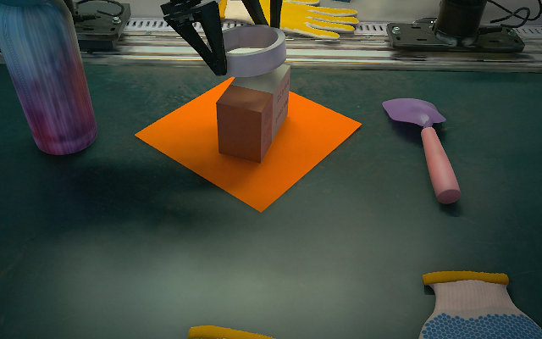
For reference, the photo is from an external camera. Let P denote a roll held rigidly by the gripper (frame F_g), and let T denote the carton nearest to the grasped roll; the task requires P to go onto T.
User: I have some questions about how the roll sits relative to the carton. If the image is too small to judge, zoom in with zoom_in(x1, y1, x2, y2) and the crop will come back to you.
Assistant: zoom_in(150, 10, 310, 170)
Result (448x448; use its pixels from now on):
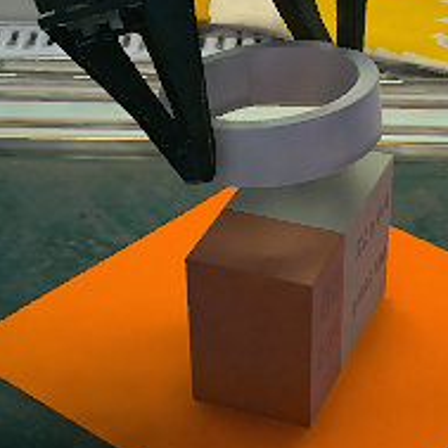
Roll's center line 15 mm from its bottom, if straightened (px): [275, 104]
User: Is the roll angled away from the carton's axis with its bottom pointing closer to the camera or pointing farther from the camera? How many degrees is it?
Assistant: 5° closer
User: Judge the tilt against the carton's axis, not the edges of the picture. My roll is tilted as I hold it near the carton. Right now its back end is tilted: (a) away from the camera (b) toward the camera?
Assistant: a
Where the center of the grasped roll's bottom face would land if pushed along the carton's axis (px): [275, 185]
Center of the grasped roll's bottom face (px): [275, 138]
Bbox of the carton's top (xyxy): [182, 131, 395, 286]
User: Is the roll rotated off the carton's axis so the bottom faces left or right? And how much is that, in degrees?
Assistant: 7° right
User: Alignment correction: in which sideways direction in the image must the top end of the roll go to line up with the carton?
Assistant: Right
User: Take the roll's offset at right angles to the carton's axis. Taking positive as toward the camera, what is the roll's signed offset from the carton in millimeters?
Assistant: -14.0 mm
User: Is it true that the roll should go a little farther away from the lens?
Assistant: No
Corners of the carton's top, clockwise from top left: [279, 131], [395, 154], [312, 286], [182, 258]
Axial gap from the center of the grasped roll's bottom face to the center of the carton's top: 21.5 mm
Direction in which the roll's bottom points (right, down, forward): [0.09, 0.80, 0.59]
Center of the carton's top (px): [294, 203]
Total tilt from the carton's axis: 8°
